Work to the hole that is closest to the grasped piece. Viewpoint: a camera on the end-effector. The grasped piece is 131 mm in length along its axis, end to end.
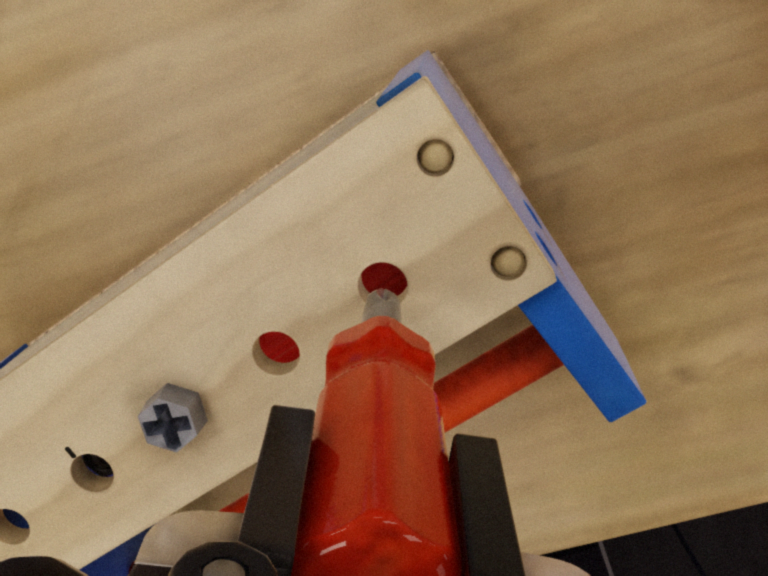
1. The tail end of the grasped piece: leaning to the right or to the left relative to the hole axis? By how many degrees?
4° right
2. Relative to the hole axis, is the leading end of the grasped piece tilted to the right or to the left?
Left
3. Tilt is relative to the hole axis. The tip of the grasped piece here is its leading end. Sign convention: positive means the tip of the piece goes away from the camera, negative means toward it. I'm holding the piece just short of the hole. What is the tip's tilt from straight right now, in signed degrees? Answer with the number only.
3
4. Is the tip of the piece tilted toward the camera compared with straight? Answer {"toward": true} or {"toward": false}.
{"toward": false}
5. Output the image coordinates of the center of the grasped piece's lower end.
(382, 294)
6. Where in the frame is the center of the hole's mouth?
(382, 286)
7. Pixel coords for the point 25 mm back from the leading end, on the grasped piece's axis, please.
(381, 325)
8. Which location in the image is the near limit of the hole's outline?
(388, 263)
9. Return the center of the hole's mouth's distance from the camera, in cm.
23.9 cm
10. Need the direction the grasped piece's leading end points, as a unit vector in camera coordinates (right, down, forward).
[0.01, -0.30, 0.95]
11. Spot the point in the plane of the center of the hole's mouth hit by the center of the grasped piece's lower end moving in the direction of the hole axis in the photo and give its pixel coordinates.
(385, 283)
